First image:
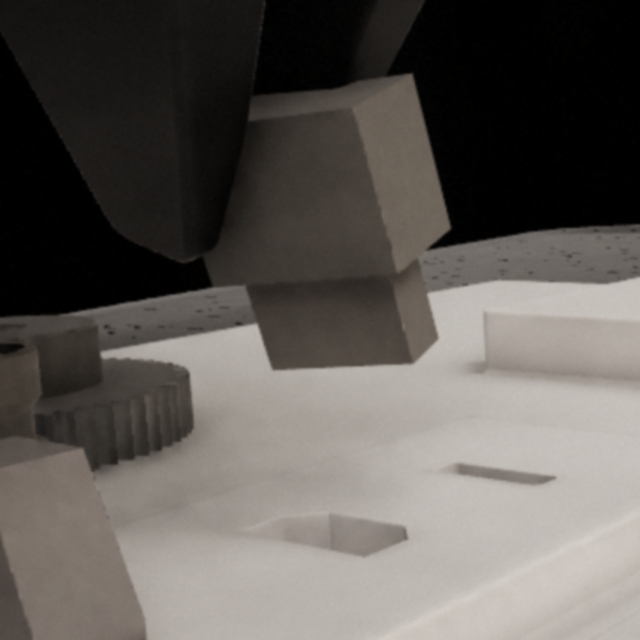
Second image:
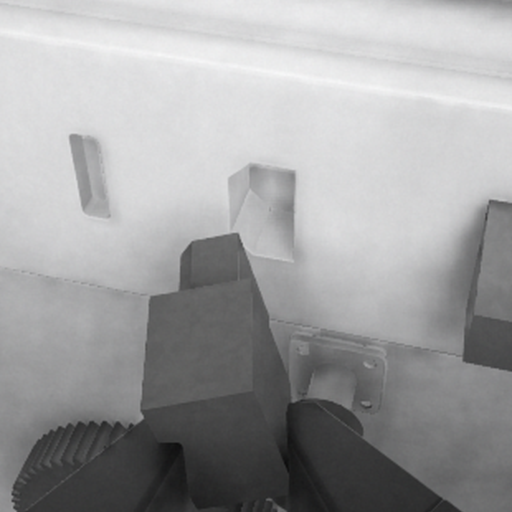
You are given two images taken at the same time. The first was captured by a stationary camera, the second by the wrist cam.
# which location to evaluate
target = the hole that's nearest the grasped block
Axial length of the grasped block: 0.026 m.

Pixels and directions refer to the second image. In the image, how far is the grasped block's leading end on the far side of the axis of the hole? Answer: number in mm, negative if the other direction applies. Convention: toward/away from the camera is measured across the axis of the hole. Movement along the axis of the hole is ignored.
-6
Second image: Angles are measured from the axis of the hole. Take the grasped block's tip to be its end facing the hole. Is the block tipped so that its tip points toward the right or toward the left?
Its tip points toward the left.
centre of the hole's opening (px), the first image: (329, 530)
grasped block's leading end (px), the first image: (359, 350)
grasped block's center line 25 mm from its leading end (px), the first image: (291, 113)
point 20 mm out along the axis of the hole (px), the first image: (317, 347)
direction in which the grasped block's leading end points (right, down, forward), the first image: [0.20, 0.90, 0.38]
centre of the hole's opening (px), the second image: (263, 214)
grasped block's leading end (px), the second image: (224, 281)
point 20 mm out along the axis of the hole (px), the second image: (225, 312)
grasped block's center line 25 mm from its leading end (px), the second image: (223, 446)
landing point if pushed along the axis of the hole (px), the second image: (264, 183)
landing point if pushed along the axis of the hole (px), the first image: (371, 539)
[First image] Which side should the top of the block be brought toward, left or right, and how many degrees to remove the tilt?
Right, 12°
